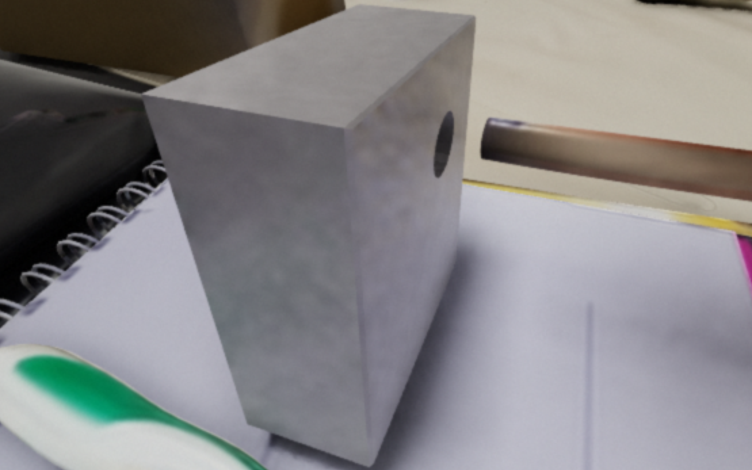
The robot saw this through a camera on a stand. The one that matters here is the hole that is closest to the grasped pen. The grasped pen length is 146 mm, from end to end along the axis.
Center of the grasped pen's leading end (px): x=485, y=138
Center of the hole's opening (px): x=444, y=144
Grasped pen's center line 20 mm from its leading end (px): x=584, y=152
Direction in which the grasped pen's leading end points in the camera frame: [-0.94, -0.18, 0.27]
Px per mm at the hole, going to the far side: 1.1
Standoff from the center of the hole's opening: 8 mm
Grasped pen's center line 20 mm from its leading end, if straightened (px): x=584, y=153
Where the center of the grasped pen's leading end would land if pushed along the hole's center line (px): x=449, y=132

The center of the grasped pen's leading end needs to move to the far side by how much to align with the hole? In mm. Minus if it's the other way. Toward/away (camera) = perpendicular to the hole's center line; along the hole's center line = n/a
-3

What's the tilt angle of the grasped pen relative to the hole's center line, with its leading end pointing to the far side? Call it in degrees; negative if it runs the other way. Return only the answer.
+2.0

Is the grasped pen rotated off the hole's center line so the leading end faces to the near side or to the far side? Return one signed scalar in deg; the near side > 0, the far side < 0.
-2.0
